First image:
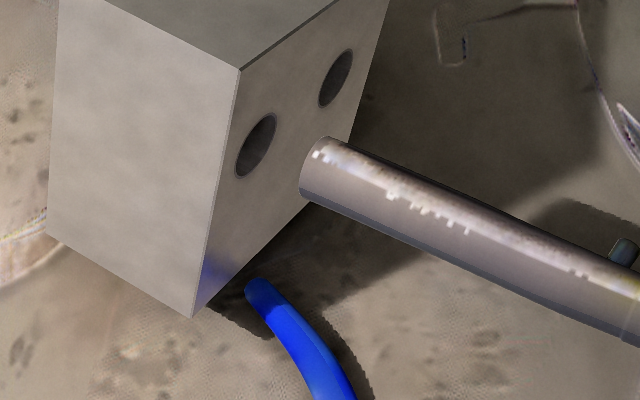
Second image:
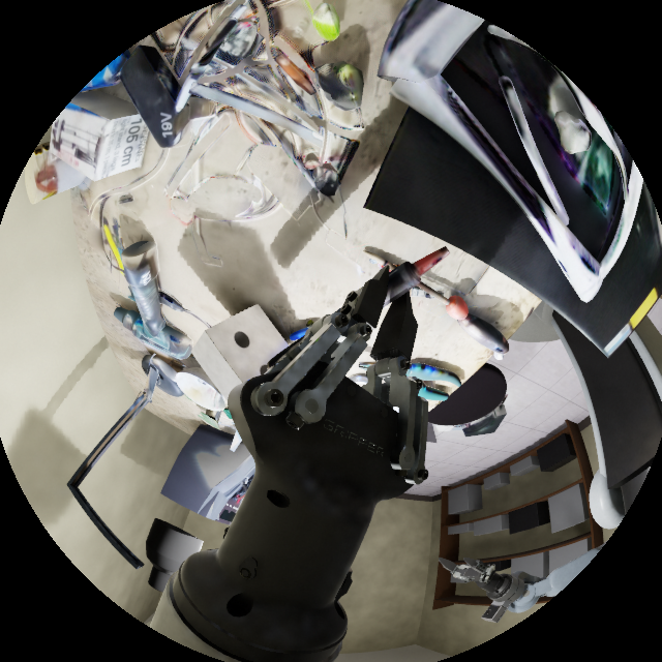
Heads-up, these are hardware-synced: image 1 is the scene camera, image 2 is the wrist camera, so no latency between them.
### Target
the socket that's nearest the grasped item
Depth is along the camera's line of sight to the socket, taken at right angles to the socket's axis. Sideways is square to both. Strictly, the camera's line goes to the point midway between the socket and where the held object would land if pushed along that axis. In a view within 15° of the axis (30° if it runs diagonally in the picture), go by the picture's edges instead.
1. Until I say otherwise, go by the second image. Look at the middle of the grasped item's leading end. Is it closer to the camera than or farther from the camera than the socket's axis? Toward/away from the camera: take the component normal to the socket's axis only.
closer

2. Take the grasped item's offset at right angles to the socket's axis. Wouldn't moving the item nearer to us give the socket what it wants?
No

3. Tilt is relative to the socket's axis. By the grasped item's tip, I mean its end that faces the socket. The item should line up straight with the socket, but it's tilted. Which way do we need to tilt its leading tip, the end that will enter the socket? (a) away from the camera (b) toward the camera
b
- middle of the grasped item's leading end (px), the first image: (313, 166)
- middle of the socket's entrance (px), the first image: (256, 146)
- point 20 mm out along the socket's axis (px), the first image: (319, 179)
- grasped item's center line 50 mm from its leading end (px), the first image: (488, 241)
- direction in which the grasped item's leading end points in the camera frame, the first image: [-0.87, -0.38, 0.30]
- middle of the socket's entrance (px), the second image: (267, 373)
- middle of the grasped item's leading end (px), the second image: (274, 368)
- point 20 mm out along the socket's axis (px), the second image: (277, 366)
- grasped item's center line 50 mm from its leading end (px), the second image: (301, 349)
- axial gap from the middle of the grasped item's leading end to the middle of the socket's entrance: 17 mm
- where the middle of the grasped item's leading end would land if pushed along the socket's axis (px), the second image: (265, 373)
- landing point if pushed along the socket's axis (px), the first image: (259, 137)
